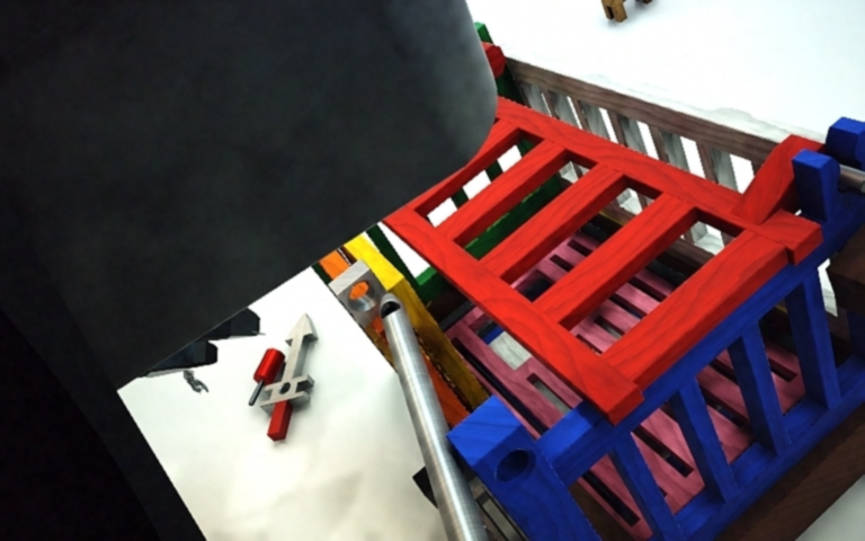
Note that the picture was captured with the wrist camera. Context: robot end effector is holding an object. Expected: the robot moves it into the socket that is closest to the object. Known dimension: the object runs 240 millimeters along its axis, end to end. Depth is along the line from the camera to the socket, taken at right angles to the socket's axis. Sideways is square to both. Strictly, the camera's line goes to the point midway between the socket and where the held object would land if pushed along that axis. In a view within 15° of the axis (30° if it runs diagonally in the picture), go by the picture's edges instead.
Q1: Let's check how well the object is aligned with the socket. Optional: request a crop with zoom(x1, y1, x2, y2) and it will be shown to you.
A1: zoom(310, 200, 460, 350)
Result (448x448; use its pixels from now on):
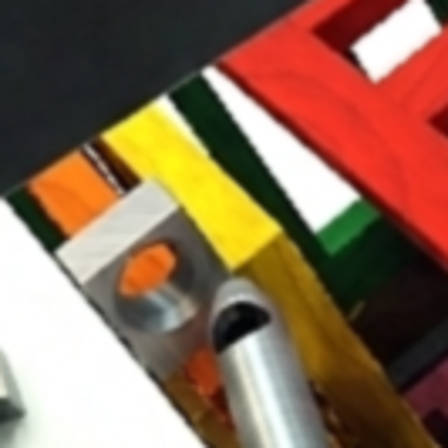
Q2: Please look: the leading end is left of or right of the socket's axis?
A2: Right
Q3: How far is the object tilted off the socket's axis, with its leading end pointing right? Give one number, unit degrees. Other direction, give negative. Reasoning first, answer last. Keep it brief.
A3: Leading end at (236, 295)
20 mm back along its center line: (272, 405)
If it were straight, that would be at (320, 385)
The difference has a component of 49.1 px left
At about 10.36 px/mm, that's 49.1 / 10.36 = 4.7 mm
Its rear end leans asin(4.7 / 20) = 14° that way, so its leading end points right
=> 14
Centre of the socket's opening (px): (162, 285)
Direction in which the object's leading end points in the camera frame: [-0.23, -0.50, 0.83]
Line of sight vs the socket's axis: 35 deg
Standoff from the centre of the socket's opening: 10.7 mm
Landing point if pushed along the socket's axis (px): (195, 252)
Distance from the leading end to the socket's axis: 5.1 mm
